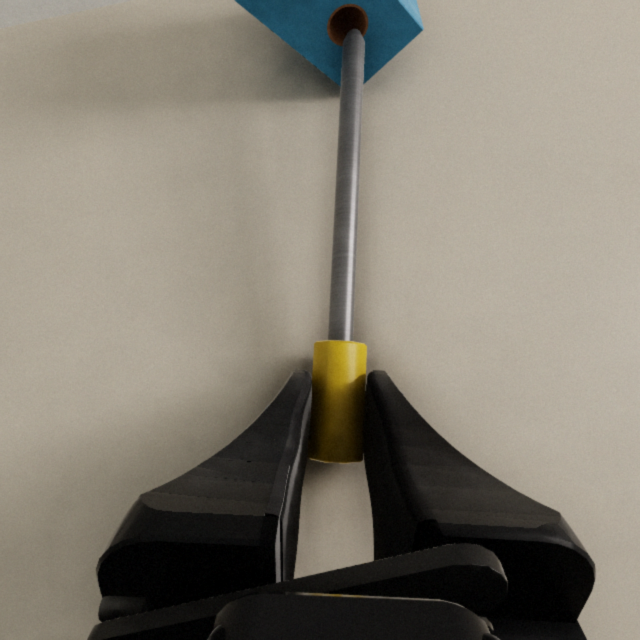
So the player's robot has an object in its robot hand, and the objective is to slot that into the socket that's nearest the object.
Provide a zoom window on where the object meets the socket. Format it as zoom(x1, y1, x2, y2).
zoom(270, 0, 420, 150)
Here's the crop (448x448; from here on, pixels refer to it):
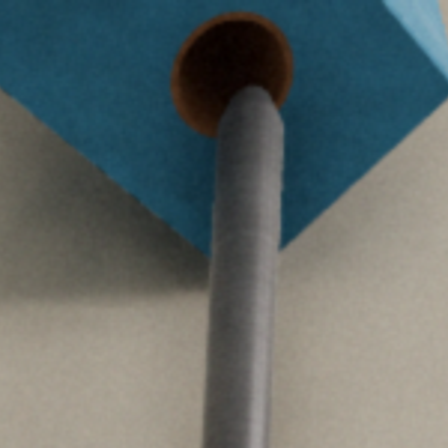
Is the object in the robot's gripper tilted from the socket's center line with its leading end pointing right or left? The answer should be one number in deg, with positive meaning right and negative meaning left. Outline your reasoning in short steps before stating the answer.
Leading end at x=251, y=102
30 mm back along its center line: x=241, y=319
If it were straight, that would be at x=283, y=288
The difference has a component of 47.4 px left
At about 8.85 px/mm, that's 47.4 / 8.85 = 5.4 mm
Its tail end leans asin(5.4 / 30) = 10° that way, so its leading end points right
Answer: 10
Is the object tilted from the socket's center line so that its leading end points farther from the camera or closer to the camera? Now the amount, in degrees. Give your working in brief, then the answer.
Leading end at x=251, y=102
30 mm back along its center line: x=241, y=319
If it were straight, that would be at x=283, y=288
The difference has a component of 23.2 px farther from the camera
At about 7.09 px/mm, that's 23.2 / 7.09 = 3.3 mm
Its tail end leans asin(3.3 / 30) = 6° that way, so its leading end points closer to the camera
Answer: closer, 6 degrees
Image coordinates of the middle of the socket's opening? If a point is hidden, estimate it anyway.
x=232, y=78
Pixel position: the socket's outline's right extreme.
x=286, y=61
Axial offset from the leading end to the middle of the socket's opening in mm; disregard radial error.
4.4 mm
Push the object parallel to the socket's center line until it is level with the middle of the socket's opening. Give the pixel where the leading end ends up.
x=247, y=77
